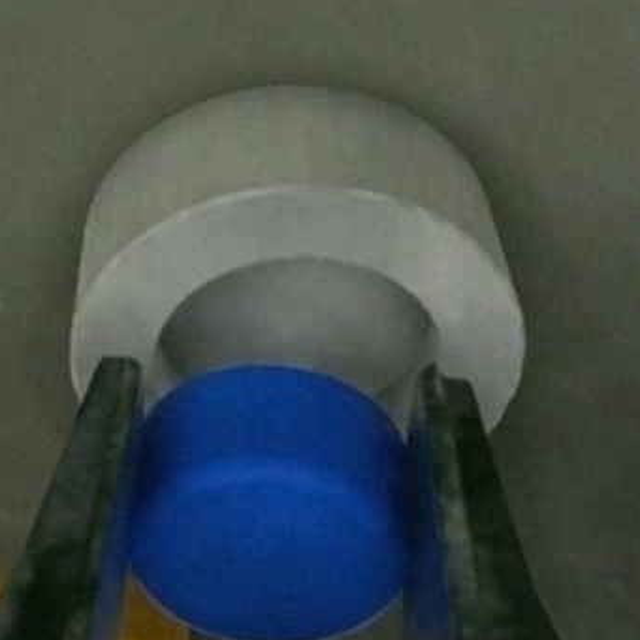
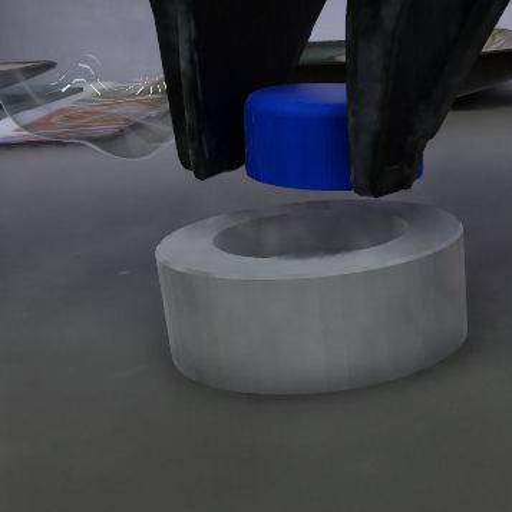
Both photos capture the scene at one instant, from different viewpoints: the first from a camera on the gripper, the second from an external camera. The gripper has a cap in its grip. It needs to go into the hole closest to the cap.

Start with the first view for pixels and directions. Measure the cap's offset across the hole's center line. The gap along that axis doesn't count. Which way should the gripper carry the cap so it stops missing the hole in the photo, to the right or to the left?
It should carry it to the right.
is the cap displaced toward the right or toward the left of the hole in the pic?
toward the left
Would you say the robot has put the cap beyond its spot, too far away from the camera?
Yes
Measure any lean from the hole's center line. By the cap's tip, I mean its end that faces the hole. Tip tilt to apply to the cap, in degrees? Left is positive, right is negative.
+4°
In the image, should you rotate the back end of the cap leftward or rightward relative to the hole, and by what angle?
Rightward, 4°
